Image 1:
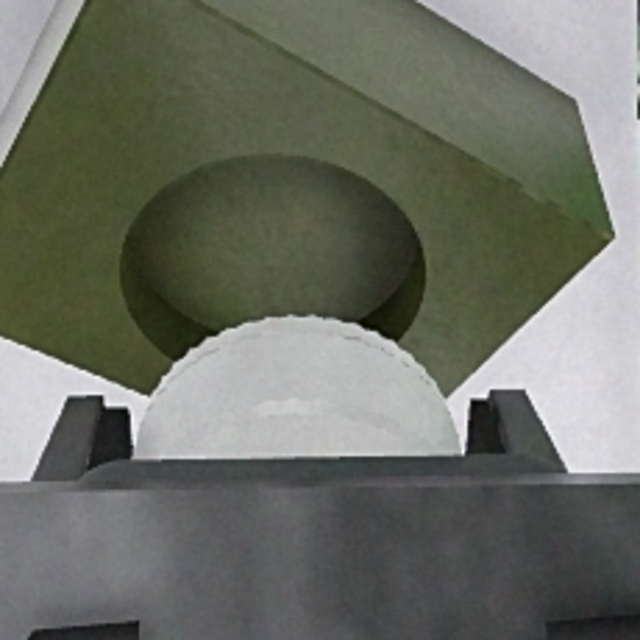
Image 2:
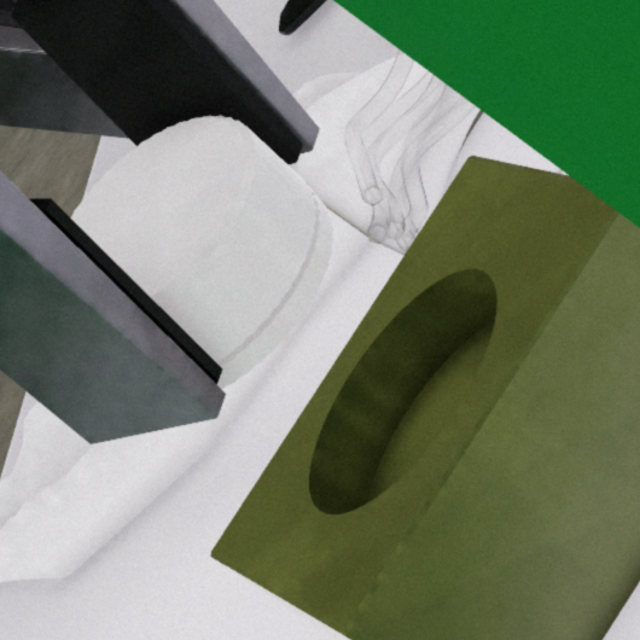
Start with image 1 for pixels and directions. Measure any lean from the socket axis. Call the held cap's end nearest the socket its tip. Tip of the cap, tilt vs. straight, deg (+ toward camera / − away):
-14.0°

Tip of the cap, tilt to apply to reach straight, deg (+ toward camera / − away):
14.0°

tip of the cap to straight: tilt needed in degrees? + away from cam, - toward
-14.0°

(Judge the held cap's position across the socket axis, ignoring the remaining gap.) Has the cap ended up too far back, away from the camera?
Yes

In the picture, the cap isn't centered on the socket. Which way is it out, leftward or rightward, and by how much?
Rightward, 3.4 mm
